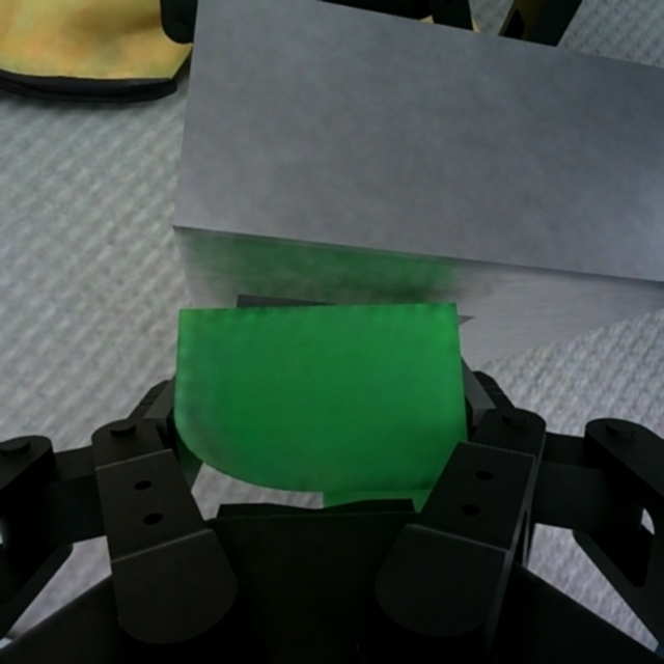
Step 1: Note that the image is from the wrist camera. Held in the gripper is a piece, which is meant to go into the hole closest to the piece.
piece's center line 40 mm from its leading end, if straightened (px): (314, 487)
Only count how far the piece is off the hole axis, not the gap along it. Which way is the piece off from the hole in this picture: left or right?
left
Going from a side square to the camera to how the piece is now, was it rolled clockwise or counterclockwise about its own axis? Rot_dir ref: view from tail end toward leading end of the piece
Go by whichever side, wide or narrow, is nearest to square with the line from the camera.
counterclockwise
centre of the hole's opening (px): (336, 330)
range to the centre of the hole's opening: 16.9 cm
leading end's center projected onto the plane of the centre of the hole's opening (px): (323, 317)
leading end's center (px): (321, 340)
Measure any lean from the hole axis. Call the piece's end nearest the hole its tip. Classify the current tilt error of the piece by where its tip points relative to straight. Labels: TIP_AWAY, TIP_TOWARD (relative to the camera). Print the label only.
TIP_AWAY
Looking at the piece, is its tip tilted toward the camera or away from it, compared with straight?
away
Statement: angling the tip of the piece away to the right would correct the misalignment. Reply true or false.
true
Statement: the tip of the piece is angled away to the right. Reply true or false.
false
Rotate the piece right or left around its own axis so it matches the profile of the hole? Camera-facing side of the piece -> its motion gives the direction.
right
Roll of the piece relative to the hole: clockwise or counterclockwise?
counterclockwise
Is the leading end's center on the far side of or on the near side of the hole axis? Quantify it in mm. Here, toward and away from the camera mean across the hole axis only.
near side, 16.6 mm
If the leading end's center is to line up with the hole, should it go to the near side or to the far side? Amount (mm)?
far side, 16.6 mm
